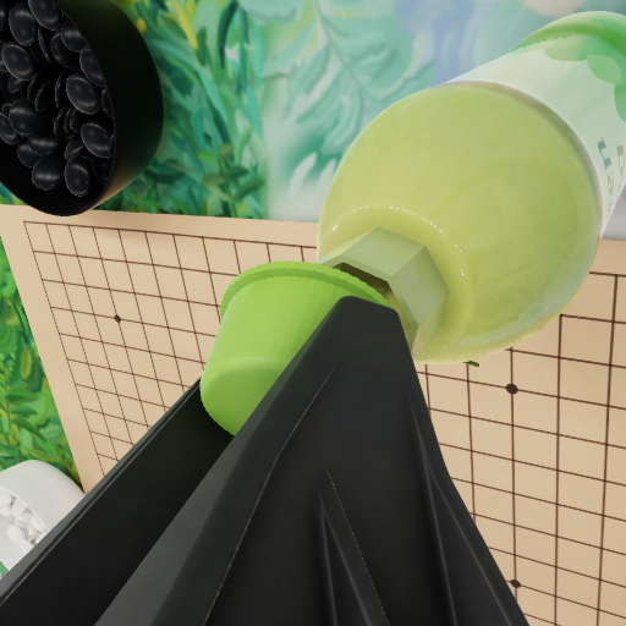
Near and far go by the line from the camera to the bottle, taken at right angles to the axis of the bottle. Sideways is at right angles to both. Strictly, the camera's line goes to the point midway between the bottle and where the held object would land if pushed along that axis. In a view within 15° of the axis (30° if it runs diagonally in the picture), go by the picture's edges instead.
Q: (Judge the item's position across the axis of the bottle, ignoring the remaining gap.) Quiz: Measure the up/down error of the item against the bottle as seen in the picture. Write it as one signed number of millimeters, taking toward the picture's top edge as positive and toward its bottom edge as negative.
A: +4.6 mm
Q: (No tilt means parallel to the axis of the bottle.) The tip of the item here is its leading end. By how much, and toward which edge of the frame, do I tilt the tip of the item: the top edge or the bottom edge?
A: 27° toward the bottom edge
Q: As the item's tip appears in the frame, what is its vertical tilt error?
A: Tip tilted up
